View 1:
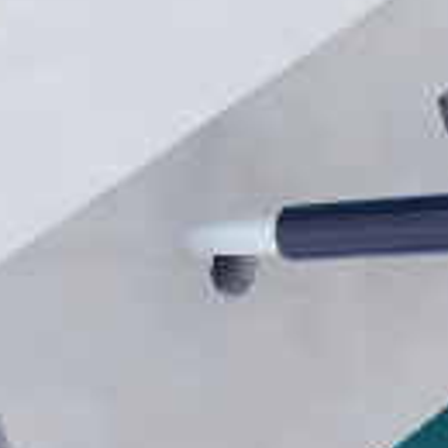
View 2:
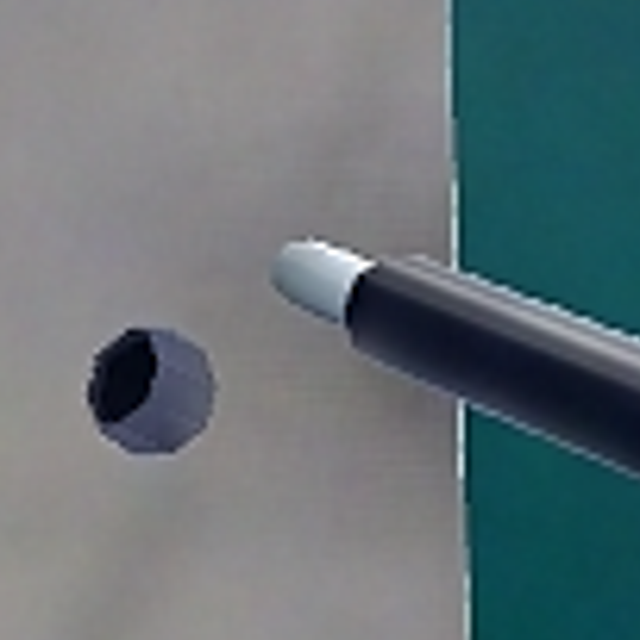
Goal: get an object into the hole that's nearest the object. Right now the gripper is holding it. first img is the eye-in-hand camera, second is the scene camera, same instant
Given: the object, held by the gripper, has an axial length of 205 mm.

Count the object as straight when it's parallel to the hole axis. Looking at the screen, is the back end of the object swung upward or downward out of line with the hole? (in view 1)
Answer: upward
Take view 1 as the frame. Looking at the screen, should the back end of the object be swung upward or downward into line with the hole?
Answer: downward
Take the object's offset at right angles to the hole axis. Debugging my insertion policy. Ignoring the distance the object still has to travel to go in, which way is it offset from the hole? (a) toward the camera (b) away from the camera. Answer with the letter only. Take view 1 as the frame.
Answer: a
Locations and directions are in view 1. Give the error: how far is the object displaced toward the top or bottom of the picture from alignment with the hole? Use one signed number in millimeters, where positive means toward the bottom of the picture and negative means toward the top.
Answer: -1 mm
